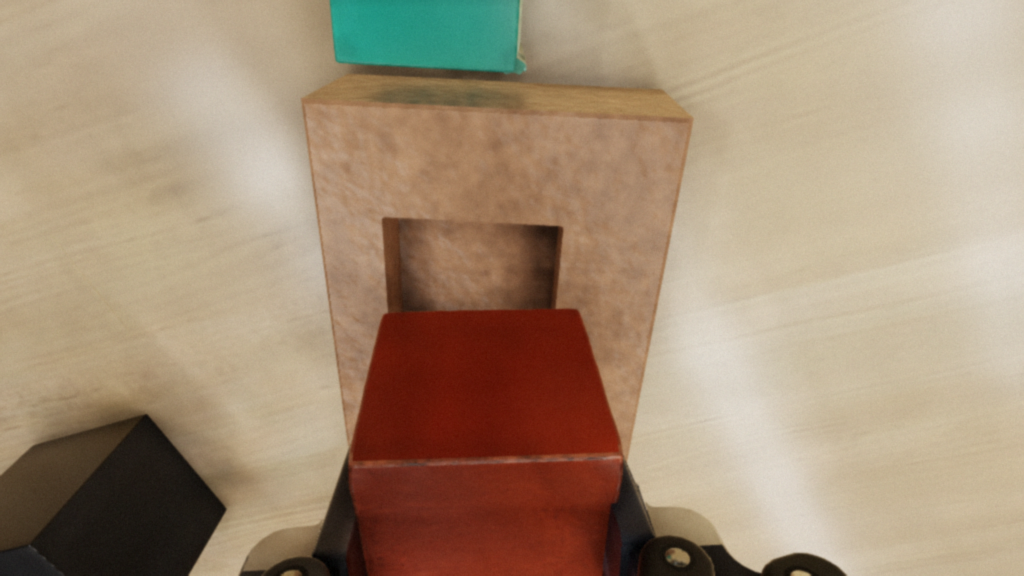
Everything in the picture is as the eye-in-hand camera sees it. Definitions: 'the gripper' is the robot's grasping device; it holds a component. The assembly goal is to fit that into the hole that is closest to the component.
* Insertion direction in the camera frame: [0.04, -0.48, 0.87]

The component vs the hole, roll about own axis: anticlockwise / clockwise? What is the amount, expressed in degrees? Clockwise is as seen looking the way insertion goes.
2° anticlockwise

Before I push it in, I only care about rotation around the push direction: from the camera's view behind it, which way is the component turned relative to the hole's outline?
Counterclockwise
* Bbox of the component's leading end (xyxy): [380, 306, 579, 453]

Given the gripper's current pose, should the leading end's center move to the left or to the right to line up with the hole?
Left

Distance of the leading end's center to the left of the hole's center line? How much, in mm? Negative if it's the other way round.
-7.2
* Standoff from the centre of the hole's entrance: 24.6 mm

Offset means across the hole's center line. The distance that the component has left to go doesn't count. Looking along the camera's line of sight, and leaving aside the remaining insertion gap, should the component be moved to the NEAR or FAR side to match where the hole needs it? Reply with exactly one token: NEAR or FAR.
NEAR
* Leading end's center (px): (482, 385)
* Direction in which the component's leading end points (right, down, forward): [-0.06, -0.50, 0.87]
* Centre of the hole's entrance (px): (471, 299)
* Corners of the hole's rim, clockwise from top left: (380, 216), (563, 226), (550, 371), (391, 362)
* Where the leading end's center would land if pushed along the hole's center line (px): (488, 335)
